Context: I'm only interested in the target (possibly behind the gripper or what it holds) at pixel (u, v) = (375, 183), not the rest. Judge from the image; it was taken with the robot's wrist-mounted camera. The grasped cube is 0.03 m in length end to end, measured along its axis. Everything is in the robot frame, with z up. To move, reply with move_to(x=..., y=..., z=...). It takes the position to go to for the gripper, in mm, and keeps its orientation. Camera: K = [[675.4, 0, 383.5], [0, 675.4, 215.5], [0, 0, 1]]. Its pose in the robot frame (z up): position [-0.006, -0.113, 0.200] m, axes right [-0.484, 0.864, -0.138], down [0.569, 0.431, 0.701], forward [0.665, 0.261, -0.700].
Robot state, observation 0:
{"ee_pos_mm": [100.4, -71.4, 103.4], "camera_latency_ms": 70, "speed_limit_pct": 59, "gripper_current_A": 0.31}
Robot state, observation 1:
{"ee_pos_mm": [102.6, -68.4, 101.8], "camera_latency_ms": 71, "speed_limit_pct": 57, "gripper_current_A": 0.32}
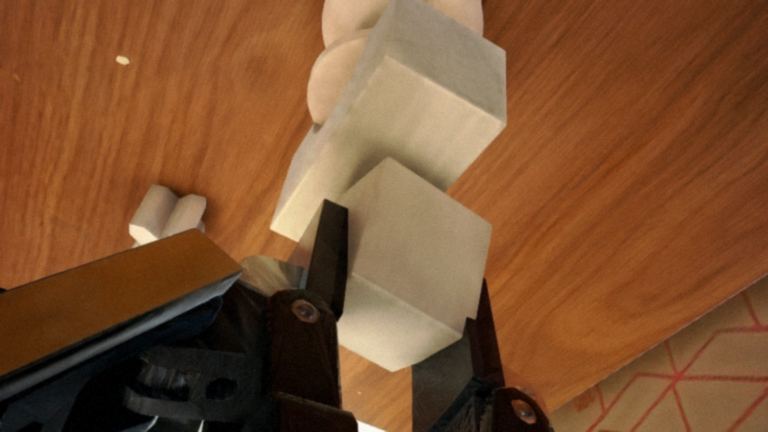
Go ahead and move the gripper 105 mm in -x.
move_to(x=-2.4, y=-68.4, z=101.8)

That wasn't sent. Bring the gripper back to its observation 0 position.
move_to(x=100.4, y=-71.4, z=103.4)
